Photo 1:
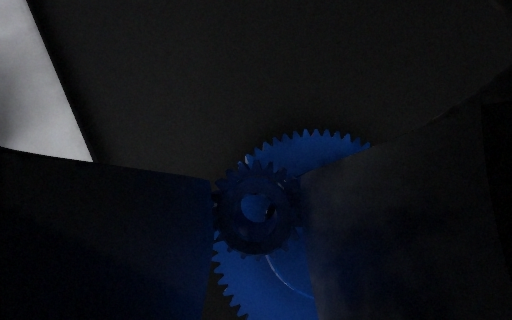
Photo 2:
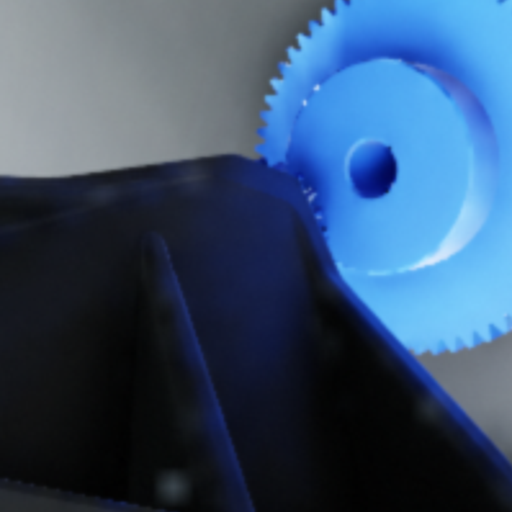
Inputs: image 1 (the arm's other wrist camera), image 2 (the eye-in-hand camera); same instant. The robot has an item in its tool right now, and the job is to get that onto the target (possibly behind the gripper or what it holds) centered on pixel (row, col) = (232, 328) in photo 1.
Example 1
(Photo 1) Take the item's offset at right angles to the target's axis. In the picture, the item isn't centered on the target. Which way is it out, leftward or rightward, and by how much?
Leftward, 18.2 mm

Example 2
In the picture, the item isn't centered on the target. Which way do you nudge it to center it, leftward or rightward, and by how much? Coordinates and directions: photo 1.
Rightward, 18.2 mm

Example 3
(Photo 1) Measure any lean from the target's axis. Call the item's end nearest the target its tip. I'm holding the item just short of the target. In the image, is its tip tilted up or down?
Up

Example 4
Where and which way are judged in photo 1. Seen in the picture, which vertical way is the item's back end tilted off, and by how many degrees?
Down, 15°

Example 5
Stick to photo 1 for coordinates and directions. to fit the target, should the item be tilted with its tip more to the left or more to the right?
left

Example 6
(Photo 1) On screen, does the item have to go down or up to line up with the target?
Down

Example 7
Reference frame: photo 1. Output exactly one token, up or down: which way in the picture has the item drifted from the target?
up
